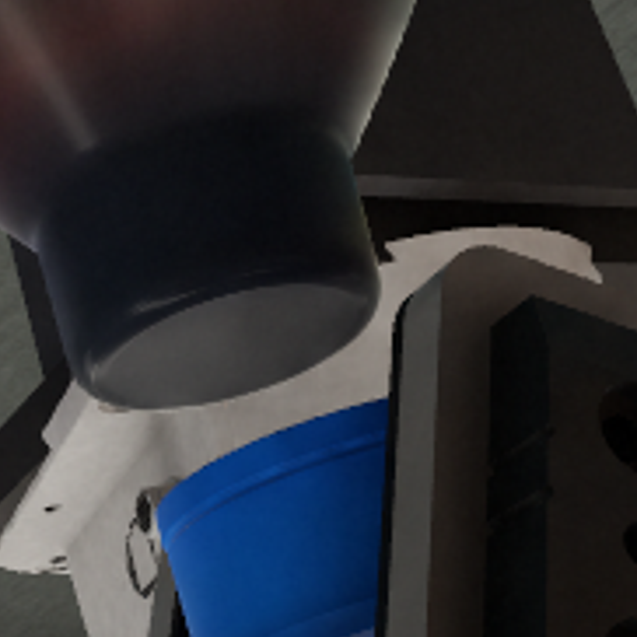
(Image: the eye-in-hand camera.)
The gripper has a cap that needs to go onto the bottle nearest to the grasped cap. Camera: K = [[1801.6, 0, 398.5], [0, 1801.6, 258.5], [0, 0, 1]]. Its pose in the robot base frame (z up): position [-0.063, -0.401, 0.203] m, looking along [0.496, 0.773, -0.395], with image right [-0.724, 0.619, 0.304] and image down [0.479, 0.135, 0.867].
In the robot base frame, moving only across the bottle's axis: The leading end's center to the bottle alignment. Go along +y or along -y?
+y
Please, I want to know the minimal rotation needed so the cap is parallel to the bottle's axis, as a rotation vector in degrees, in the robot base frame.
[2, -4, 0]
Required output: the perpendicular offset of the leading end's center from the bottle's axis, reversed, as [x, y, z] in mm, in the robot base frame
[10.5, 0.8, 0.0]
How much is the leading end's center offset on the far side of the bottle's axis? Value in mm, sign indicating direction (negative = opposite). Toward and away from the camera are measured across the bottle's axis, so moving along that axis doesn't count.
-7
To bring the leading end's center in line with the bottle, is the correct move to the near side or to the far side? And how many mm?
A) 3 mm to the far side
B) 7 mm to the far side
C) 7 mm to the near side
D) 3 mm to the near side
B
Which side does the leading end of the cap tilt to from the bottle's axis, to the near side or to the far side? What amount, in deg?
near side, 4°
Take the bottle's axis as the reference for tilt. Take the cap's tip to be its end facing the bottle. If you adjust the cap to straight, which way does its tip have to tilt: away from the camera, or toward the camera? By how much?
Away from the camera, 4 degrees
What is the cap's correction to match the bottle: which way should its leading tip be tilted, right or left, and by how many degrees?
Left, 2 degrees
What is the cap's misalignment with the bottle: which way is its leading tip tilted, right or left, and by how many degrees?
Right, 2 degrees
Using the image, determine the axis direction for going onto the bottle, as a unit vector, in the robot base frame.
[0.00, 0.00, -1.00]
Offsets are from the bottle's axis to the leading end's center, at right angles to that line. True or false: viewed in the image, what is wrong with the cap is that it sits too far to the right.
True
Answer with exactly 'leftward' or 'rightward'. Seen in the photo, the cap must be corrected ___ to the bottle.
leftward
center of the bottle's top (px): (234, 347)
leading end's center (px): (371, 459)
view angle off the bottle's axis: 68°
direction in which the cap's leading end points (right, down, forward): [-0.27, -0.90, 0.34]
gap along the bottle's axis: 15 mm
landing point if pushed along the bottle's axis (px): (315, 288)
